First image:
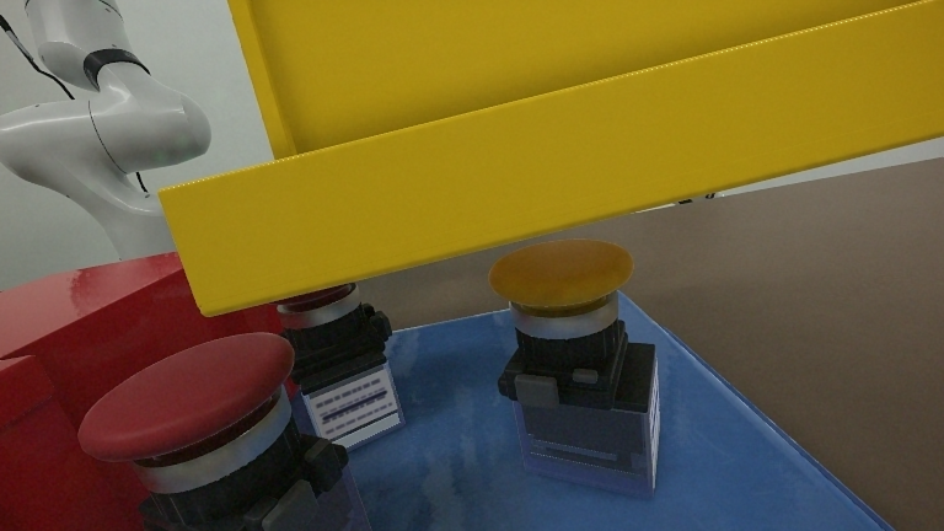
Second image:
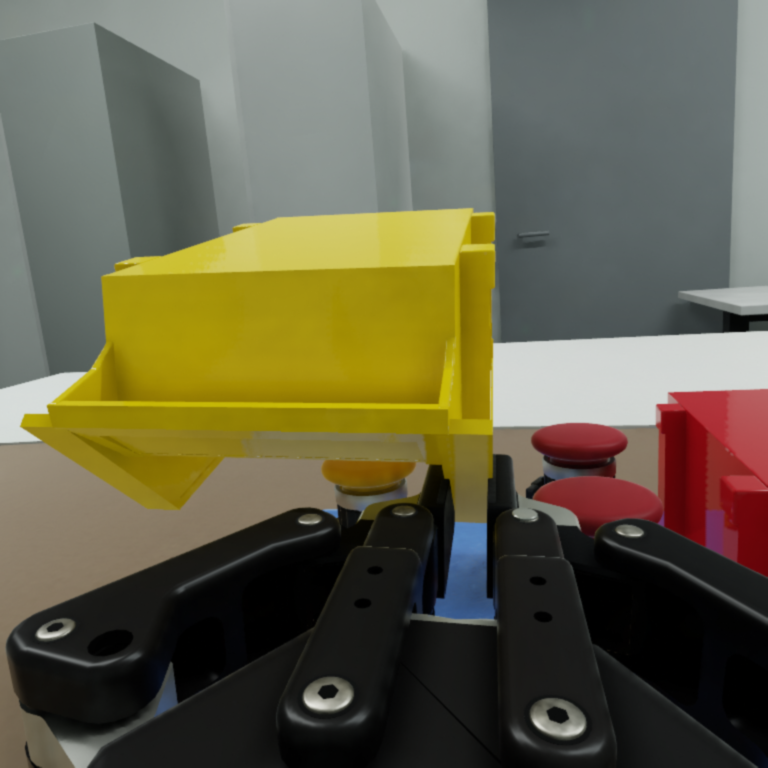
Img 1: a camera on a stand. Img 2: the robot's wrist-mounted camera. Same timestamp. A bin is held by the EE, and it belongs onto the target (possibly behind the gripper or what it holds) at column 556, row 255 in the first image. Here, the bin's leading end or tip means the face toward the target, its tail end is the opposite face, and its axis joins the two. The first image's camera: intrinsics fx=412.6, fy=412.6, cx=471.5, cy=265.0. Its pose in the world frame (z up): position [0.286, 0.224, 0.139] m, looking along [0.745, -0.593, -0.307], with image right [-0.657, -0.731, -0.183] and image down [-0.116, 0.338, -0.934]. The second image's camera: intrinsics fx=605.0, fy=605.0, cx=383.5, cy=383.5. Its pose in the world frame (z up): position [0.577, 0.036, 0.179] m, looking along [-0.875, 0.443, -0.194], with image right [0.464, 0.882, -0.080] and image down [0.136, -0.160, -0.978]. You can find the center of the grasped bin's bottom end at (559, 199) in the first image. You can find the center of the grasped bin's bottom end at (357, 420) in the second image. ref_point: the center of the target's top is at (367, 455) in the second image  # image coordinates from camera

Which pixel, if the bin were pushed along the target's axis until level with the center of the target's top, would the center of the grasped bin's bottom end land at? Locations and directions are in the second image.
(361, 456)

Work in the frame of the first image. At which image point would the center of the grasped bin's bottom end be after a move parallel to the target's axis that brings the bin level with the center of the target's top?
(566, 252)

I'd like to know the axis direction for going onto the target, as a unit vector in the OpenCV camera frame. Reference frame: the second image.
[0.08, 0.98, 0.19]

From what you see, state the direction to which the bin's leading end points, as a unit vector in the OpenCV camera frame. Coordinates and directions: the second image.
[0.06, 0.93, 0.36]

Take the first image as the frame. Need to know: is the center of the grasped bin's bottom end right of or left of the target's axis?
Right

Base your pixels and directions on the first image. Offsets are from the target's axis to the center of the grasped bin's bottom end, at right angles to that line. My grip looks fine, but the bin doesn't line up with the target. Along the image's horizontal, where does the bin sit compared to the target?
To the right of it.

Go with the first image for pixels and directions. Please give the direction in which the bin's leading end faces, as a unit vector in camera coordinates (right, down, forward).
[0.24, 0.96, 0.15]

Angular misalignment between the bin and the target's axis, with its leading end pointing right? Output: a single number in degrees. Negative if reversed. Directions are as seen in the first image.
+4.7

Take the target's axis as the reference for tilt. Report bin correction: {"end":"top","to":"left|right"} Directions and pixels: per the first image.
{"end":"top","to":"right"}

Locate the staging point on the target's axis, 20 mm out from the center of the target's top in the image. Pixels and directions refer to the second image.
(363, 409)

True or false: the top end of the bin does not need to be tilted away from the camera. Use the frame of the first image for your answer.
True

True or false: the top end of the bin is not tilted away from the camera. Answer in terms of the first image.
False

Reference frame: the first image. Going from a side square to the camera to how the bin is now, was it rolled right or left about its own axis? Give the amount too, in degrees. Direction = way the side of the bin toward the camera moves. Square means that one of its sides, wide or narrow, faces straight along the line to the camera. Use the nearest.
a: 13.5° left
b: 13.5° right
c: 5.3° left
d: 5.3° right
b

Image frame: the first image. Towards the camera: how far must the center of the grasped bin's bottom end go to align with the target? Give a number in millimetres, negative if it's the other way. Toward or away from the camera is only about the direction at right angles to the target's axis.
+1.1

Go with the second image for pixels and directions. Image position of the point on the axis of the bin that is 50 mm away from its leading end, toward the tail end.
(347, 301)

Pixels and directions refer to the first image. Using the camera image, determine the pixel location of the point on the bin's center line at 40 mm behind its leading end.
(527, 45)

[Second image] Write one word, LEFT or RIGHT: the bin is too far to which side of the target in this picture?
LEFT

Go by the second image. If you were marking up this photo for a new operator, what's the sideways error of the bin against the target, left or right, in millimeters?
Left, 2.9 mm
